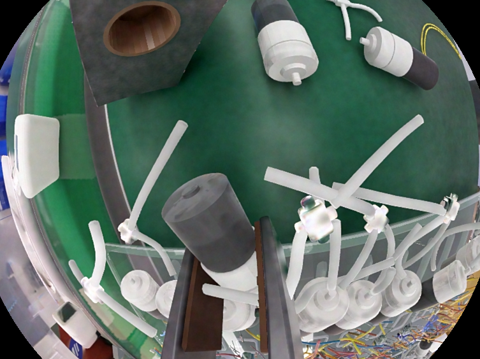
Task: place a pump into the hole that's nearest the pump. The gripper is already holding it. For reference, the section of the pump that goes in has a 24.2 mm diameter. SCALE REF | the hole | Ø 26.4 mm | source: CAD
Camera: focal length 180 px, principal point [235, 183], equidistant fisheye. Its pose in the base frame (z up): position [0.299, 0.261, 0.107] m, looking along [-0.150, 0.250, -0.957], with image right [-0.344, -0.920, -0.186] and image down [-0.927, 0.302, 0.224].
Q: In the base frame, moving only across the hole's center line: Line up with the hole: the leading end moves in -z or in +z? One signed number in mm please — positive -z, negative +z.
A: -1.8
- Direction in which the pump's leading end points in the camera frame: [-0.39, -0.80, -0.46]
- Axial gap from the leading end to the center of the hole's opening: 62.8 mm
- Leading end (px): [189, 189]

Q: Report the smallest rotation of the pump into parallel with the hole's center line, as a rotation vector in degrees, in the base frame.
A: [0, 19, -1]
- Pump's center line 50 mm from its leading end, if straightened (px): [241, 301]

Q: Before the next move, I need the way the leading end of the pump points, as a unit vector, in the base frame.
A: [0.94, 0.01, 0.33]
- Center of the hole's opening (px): [142, 31]
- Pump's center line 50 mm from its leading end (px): [246, 271]
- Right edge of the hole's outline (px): [176, 22]

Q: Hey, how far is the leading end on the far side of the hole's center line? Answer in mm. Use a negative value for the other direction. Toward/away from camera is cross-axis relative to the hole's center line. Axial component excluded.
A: 2.3

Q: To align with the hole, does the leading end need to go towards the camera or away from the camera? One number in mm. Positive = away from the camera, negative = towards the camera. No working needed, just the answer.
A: -2.3

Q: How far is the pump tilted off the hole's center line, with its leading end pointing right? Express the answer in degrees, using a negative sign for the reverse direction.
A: -10

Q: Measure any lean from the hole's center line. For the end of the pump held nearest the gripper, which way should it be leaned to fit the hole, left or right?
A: left

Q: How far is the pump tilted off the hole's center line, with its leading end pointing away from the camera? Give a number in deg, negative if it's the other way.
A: -17

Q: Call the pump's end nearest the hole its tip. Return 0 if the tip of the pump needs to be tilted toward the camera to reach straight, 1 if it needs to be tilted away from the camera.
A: 1
